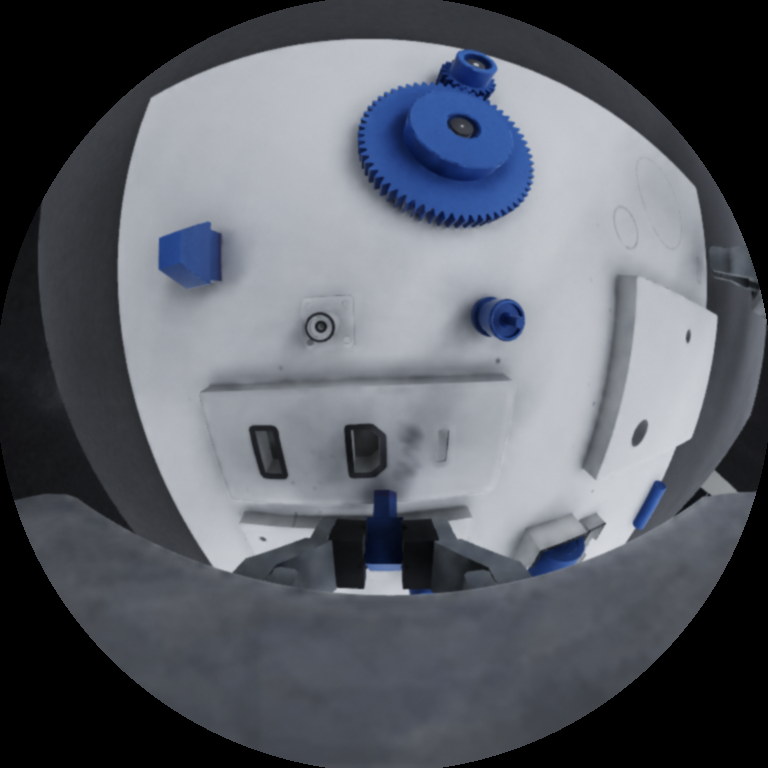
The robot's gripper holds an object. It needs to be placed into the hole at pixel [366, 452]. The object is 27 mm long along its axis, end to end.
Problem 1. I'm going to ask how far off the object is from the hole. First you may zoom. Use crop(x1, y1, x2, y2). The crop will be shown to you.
crop(290, 360, 490, 560)
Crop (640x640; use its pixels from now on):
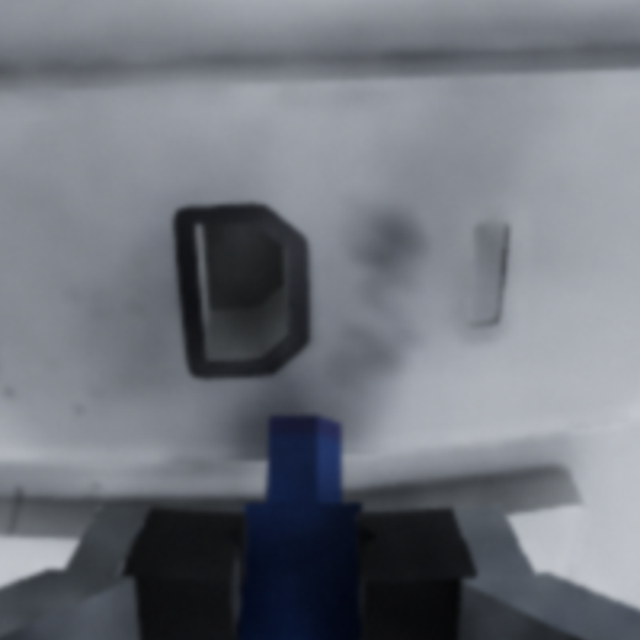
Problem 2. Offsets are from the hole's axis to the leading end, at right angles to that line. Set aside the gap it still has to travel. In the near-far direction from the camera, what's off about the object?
It's too far from the camera.
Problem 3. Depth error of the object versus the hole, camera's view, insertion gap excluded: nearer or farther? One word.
farther
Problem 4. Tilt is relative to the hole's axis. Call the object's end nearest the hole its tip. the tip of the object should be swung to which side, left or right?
left
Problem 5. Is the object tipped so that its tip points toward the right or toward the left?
Its tip points toward the right.
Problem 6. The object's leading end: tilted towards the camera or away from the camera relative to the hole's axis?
Towards
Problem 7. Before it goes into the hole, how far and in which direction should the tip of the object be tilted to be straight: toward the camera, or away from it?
26° away from the camera
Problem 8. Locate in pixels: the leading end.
(307, 443)
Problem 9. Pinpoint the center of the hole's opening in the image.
(244, 295)
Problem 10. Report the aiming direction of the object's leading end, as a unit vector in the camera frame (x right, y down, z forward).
[0.01, -0.69, 0.72]
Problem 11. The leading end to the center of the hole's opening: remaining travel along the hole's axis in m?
0.0042 m
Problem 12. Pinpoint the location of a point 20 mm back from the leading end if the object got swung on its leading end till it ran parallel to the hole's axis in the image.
(322, 571)
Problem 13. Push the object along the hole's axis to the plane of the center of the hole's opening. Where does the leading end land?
(304, 421)
